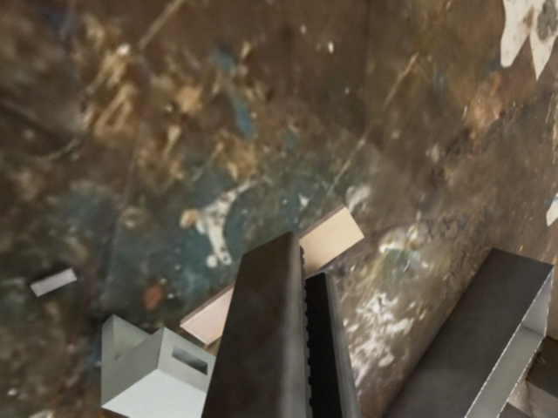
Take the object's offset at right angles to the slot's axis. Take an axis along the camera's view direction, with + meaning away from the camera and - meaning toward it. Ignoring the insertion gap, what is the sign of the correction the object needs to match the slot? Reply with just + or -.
-

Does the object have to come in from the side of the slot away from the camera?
Yes

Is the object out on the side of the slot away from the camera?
Yes

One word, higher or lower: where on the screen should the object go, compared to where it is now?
lower

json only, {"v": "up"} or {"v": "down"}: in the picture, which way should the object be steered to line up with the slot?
{"v": "down"}
